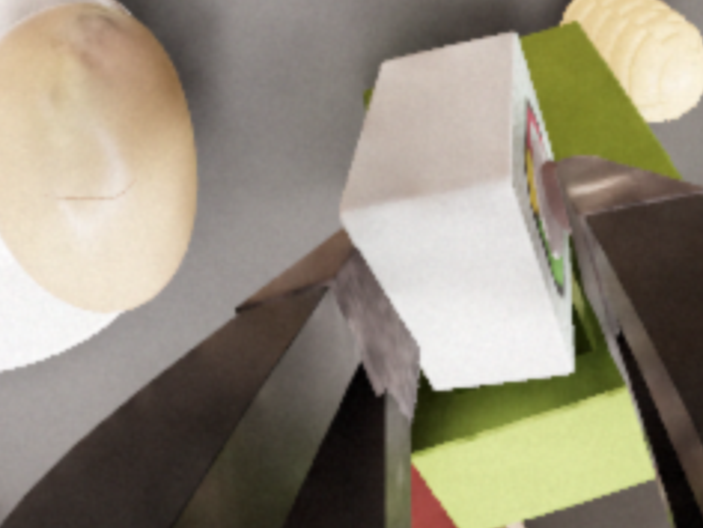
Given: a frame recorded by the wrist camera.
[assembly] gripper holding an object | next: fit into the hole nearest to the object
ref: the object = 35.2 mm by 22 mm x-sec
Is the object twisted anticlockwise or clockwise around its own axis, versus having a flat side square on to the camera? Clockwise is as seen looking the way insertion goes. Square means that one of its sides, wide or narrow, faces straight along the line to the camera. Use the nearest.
clockwise
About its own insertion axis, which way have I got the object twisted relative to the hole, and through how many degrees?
Clockwise, through 14 degrees.
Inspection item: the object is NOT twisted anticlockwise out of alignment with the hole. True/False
True
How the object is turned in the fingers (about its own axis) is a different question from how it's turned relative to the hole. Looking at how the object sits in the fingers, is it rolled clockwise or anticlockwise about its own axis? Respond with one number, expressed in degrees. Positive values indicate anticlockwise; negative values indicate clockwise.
-7
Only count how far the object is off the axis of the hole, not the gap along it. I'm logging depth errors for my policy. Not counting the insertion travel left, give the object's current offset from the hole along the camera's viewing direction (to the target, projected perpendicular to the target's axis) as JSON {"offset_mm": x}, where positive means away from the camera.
{"offset_mm": -5.4}
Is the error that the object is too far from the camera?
No
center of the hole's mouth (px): [502, 287]
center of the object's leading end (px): [507, 295]
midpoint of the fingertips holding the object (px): [472, 195]
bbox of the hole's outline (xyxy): [421, 198, 601, 396]
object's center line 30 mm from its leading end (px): [450, 147]
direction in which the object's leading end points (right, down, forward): [0.28, 0.68, 0.68]
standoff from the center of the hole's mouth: 3.5 mm
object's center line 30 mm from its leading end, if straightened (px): [453, 148]
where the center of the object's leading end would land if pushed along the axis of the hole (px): [512, 309]
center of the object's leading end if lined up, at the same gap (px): [496, 273]
